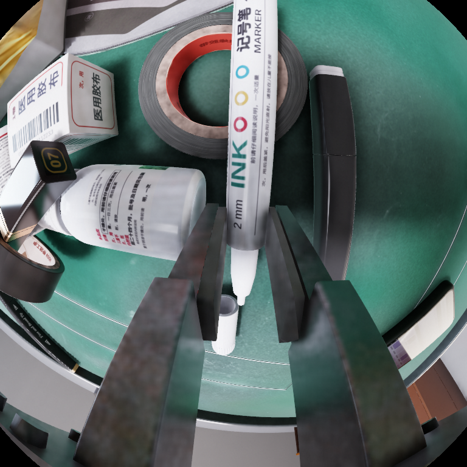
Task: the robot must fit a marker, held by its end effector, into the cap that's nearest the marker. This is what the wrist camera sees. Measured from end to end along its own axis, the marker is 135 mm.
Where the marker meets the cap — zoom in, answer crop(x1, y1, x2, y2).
crop(180, 240, 290, 350)
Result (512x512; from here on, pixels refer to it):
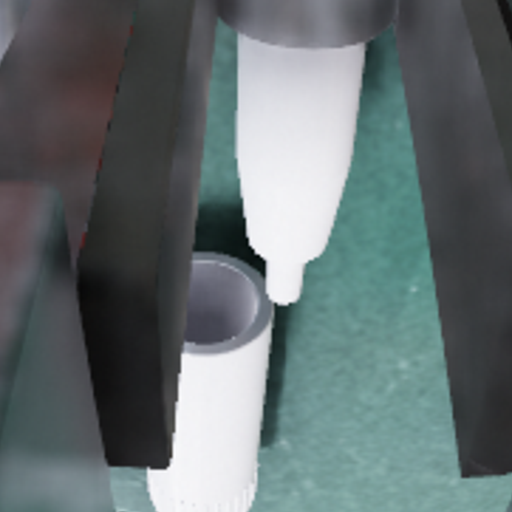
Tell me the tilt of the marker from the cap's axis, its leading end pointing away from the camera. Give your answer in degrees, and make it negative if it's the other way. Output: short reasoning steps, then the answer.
If it were straight, the marker would be seen about 40° from end-on
It's seen about 46° from end-on
Its rear end leans 46 - 40 = 6° away from the camera, so its leading end points towards the camera
Answer: -6
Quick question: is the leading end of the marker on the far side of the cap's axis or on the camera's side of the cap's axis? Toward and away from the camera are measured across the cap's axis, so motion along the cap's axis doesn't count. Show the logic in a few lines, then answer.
Leading end at [283, 300], cap at [203, 301]
Gap along the axis ≈ 6.1 mm
Pushed straight in, it lands at [279, 338]
Its miss has a component of 32.6 px towards the camera
Scale that way ≈ 7.41 px/mm
Offset = 32.6 / 7.41 = 4.4 mm
Answer: camera's side
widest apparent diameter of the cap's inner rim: 107 px
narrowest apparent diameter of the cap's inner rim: 80 px
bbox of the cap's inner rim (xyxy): [150, 262, 257, 343]
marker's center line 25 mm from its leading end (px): [299, 83]
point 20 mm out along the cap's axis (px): [205, 161]
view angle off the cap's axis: 40°
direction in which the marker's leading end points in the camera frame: [-0.03, 0.91, 0.42]
